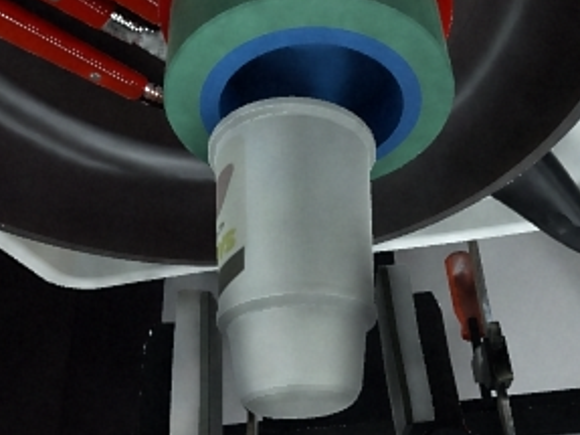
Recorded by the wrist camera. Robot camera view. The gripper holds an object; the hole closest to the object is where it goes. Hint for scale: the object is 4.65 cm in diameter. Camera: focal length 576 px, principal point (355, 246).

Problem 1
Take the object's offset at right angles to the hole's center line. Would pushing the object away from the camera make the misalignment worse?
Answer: Yes
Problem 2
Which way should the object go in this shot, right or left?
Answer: It should go right.
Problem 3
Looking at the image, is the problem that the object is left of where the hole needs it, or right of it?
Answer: It's left of it.
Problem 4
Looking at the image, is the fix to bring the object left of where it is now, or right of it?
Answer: The fix is to bring it right.
